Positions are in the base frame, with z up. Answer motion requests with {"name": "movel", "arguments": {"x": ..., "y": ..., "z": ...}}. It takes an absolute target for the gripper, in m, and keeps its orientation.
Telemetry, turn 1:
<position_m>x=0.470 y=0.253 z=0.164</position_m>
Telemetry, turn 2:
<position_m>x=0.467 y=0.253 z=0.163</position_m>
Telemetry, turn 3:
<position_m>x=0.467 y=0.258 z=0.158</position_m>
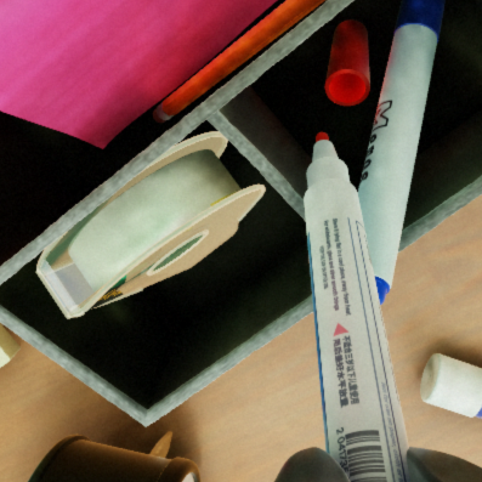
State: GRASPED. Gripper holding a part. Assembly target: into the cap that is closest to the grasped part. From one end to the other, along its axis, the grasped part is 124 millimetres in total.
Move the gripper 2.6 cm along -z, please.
{"name": "movel", "arguments": {"x": 0.467, "y": 0.258, "z": 0.132}}
